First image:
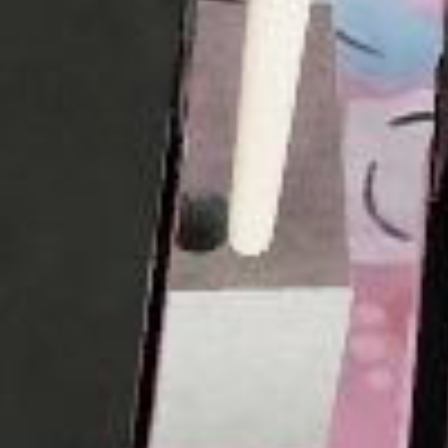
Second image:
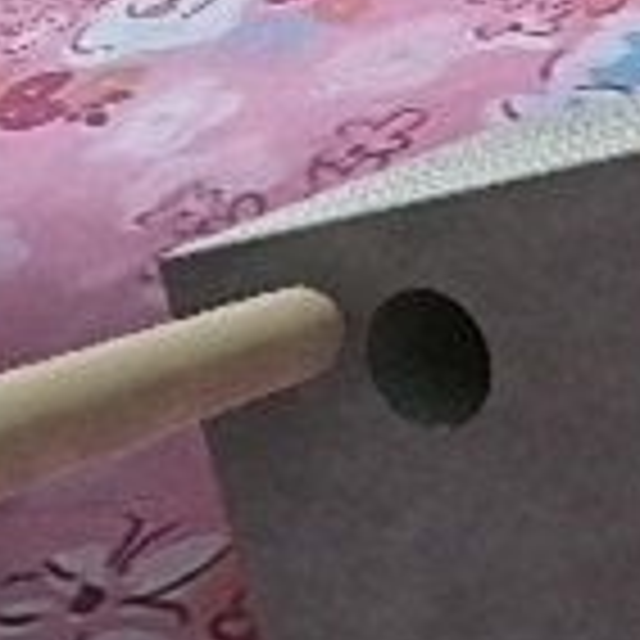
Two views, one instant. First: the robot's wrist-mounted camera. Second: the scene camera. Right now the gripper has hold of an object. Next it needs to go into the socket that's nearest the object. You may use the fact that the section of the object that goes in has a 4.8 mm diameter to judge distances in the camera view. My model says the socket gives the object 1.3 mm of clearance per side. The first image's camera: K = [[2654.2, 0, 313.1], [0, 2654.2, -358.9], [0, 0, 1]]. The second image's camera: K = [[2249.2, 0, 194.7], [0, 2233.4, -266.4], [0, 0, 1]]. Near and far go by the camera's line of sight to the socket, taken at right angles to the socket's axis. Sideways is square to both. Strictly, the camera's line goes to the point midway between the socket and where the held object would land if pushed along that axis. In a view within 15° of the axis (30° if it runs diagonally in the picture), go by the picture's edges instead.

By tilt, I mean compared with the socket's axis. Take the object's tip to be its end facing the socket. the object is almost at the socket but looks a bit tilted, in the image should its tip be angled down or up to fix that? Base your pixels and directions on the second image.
its tip should be angled up.
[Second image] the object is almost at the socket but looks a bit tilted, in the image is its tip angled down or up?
its tip is angled down.
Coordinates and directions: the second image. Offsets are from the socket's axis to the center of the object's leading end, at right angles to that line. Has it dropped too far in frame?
No
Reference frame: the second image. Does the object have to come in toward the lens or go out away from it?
in
